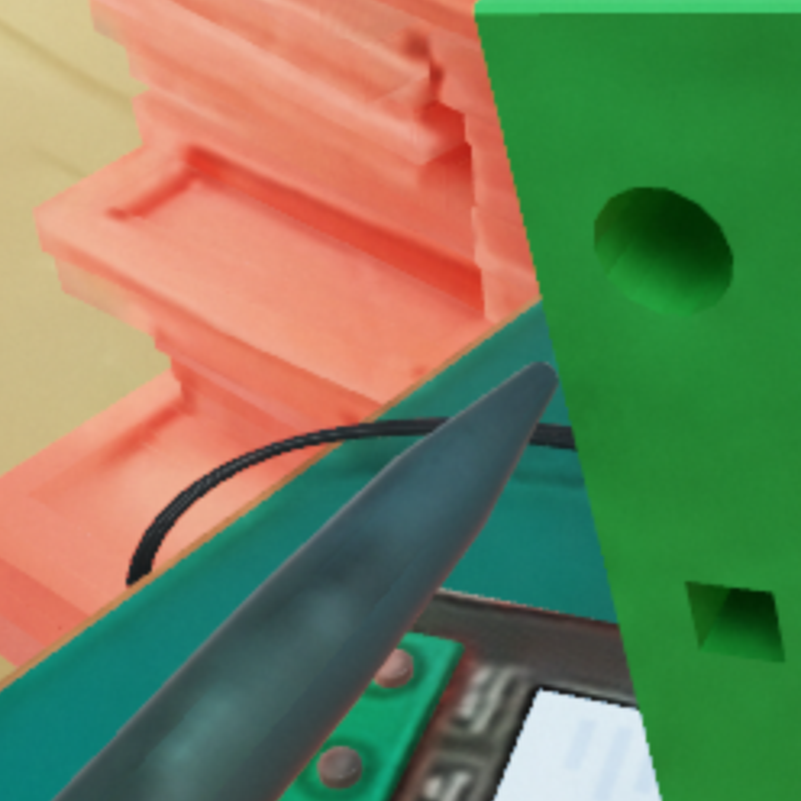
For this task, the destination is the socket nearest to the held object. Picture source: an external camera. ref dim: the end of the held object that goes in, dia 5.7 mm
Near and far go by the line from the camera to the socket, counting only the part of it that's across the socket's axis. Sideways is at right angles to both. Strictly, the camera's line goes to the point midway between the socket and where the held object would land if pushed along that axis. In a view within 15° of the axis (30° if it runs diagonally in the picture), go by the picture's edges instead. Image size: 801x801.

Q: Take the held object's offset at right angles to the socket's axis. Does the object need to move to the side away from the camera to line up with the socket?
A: No

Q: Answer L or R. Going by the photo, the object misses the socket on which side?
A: L

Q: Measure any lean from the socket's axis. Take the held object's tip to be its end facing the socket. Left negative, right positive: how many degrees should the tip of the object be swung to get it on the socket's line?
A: -4°

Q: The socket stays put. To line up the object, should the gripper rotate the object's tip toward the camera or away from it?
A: Rotate the tip 5° toward the camera.
